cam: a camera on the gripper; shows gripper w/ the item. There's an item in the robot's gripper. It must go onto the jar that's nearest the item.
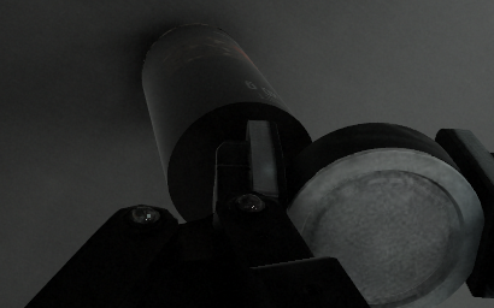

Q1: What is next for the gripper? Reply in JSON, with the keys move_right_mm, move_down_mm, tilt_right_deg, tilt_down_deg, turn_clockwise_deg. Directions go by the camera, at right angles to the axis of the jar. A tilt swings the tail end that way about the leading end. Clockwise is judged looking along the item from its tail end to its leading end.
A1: {"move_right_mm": -18.4, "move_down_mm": 8.3, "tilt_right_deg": 8, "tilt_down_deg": -2, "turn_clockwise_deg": 0}
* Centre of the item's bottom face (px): (366, 209)
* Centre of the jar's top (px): (243, 173)
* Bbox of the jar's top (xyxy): [167, 101, 315, 240]
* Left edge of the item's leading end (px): (271, 209)
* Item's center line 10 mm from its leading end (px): (378, 235)
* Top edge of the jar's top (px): (244, 100)
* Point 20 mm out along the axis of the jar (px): (260, 209)
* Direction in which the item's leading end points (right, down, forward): [-0.01, -0.41, 0.91]
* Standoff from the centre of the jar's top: 38.9 mm
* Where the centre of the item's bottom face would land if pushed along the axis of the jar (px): (312, 140)
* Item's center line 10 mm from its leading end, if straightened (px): (385, 233)
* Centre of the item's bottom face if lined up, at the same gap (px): (280, 250)
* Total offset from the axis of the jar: 20.2 mm
